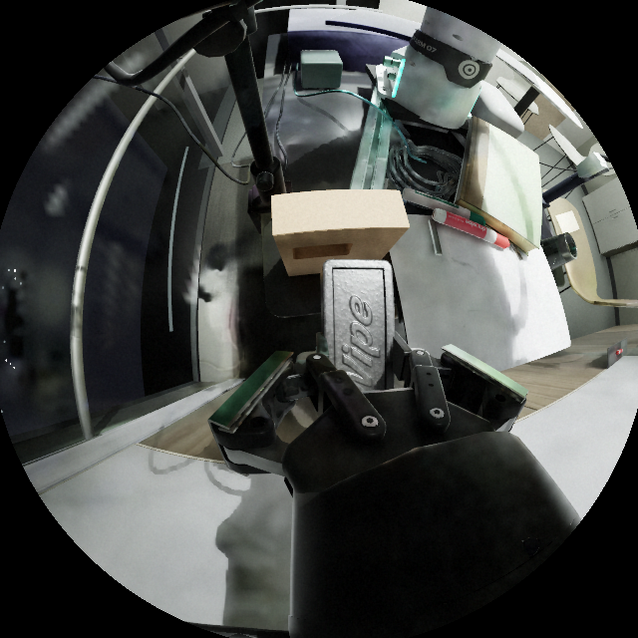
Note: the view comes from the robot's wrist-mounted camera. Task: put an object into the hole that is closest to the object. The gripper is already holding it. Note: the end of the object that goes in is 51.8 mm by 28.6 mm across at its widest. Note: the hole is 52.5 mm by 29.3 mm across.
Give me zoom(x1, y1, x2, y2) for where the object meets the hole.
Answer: zoom(230, 140, 520, 430)
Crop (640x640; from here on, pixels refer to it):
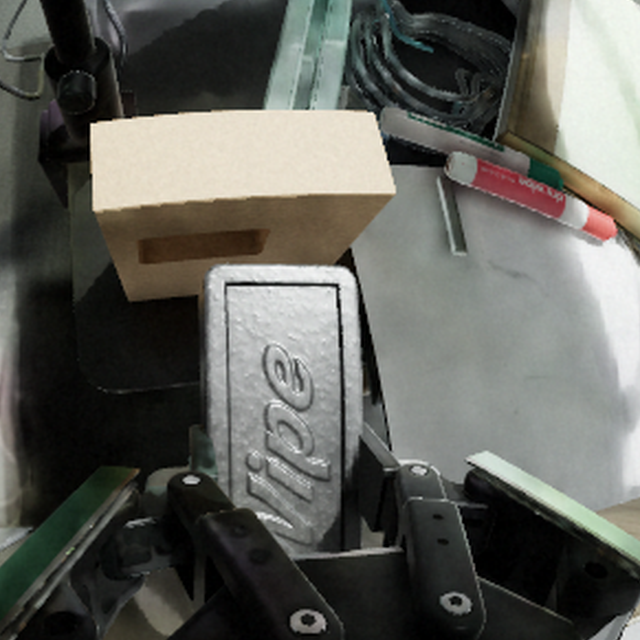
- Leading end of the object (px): [273, 271]
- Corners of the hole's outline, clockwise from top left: [134, 239], [272, 228], [260, 254], [140, 265]
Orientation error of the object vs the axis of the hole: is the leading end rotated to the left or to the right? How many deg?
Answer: 5 degrees right
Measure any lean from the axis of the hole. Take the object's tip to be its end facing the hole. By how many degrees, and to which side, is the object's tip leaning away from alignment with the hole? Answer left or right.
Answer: 5 degrees, right
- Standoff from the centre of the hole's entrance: 2.13 cm
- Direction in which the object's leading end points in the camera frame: [-0.02, -1.00, 0.04]
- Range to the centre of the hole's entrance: 20.5 cm
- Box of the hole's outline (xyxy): [134, 228, 272, 265]
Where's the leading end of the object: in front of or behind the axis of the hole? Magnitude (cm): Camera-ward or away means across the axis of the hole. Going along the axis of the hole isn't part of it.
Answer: Hard to tell from this view: somewhere between 2.80 cm in front and 1.70 cm in front. A closer look or another angle would help.
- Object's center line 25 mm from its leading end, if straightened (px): [283, 342]
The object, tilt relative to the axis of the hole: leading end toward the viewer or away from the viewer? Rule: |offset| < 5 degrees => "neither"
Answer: neither
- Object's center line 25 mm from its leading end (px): [276, 343]
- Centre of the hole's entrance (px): [202, 246]
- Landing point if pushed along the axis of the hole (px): [264, 216]
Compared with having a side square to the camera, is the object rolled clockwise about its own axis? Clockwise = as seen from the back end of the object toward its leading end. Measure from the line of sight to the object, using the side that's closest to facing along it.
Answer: Yes
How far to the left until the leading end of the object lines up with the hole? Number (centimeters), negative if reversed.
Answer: 2.50
